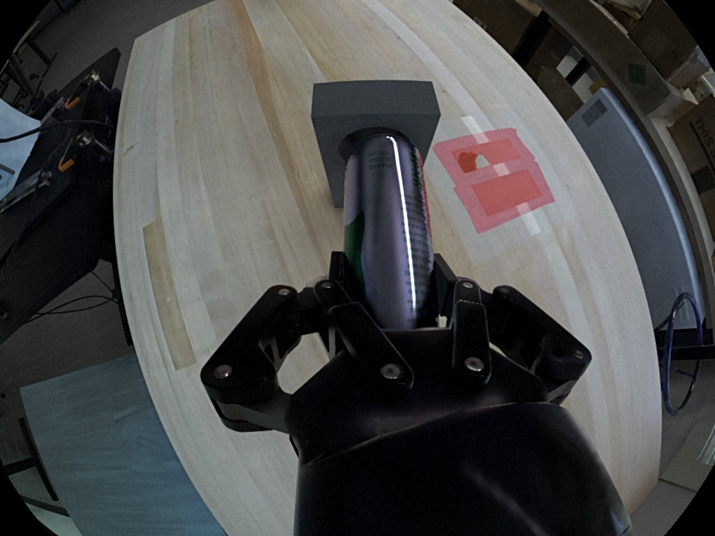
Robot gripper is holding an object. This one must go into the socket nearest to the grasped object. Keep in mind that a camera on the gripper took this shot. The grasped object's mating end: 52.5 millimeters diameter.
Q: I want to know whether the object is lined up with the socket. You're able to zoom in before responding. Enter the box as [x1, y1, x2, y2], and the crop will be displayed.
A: [210, 70, 540, 400]
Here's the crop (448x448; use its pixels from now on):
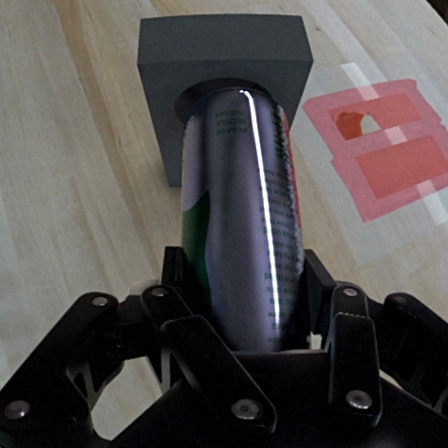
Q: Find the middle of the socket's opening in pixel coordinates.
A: (224, 108)
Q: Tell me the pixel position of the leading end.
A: (235, 116)
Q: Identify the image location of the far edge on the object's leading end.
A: (236, 142)
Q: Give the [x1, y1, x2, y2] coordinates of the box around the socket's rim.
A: [174, 77, 273, 133]
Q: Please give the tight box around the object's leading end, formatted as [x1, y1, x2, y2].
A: [191, 85, 278, 142]
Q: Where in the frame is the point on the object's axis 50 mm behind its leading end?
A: (239, 198)
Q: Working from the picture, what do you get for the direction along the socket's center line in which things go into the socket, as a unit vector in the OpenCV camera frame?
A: [-0.03, -0.98, 0.19]
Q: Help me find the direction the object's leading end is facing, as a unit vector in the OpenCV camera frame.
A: [0.00, -0.94, 0.33]
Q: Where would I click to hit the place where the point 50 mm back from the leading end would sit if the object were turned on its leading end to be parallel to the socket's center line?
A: (242, 205)
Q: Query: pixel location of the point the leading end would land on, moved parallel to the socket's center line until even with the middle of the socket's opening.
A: (233, 100)
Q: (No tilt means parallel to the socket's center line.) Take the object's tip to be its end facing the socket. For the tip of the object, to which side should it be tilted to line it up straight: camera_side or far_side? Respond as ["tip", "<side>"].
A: ["tip", "camera_side"]
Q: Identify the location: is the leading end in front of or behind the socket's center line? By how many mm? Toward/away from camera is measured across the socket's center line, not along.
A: in front, 7.2 mm
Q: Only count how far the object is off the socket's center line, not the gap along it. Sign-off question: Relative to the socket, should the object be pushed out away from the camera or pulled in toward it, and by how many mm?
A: Out away from the camera, 7.2 mm
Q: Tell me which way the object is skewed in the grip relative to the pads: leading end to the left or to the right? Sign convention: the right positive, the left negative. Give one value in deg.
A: 0.4
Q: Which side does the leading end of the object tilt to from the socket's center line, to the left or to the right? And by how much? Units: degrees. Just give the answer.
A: right, 1.1°
